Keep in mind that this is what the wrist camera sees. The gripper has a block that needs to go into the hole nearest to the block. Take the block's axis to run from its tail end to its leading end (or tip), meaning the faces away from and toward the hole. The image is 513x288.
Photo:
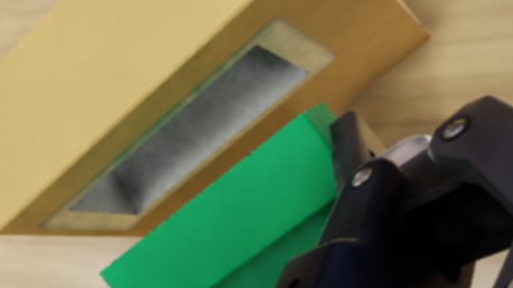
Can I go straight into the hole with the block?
No. Tilt the block's tail end 6° to the left and 18° toward the viewer, pivoting on its leading end. Shift the block 0.9 mm to the right and 2.5 mm away from the viewer. Then push it straight in.
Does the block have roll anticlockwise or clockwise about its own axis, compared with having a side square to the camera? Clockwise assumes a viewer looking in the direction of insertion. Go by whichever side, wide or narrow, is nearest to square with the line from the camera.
Anticlockwise
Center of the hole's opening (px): [189, 141]
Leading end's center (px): [212, 186]
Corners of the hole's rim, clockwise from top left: [66, 210], [256, 44], [309, 72], [137, 215]
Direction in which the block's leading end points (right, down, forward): [-0.61, -0.79, 0.03]
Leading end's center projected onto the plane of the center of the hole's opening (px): [183, 139]
